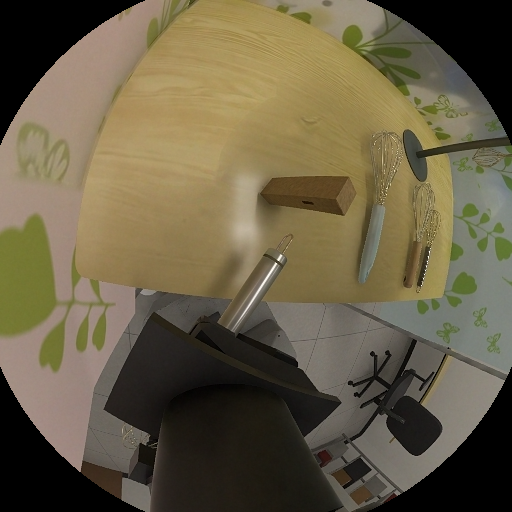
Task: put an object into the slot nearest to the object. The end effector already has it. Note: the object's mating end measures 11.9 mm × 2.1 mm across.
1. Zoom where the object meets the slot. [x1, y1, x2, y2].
[240, 170, 340, 270]
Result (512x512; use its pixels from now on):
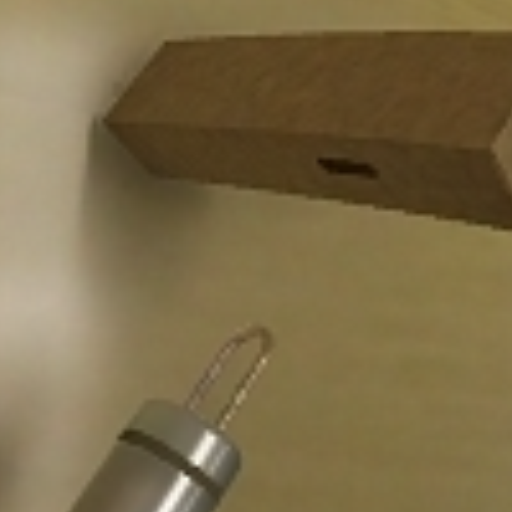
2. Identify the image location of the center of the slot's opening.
(346, 167)
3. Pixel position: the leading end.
(262, 326)
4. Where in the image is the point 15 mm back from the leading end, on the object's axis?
(215, 399)
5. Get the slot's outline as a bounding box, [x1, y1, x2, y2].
[316, 157, 378, 178]
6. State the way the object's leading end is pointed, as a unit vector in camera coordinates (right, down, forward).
[0.56, -0.81, 0.16]
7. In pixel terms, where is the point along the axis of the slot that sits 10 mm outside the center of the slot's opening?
(316, 211)
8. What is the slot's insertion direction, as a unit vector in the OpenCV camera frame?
[0.58, -0.81, 0.09]
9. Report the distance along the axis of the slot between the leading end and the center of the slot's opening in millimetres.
30 mm
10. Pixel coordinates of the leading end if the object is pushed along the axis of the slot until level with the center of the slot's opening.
(353, 192)
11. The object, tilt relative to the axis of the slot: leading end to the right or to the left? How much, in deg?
left, 1.3 deg
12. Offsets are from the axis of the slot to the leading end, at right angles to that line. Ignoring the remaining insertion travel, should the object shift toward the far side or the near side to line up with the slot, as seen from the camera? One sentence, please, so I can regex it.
It should shift toward the near side.
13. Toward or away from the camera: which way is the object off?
Away from the camera
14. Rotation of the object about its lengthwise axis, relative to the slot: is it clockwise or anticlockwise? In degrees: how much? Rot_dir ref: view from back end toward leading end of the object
Can't tell exactly from this view: probably between 6.0 deg clockwise and 27.0 deg anticlockwise. I'd look again from closer, or from another side.
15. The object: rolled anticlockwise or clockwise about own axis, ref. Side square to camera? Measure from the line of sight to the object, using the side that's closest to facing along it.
clockwise
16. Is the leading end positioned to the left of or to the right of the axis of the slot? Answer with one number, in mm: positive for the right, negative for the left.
3
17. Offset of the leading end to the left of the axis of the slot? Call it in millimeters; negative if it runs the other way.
-3
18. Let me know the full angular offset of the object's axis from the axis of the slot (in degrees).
4.1 deg
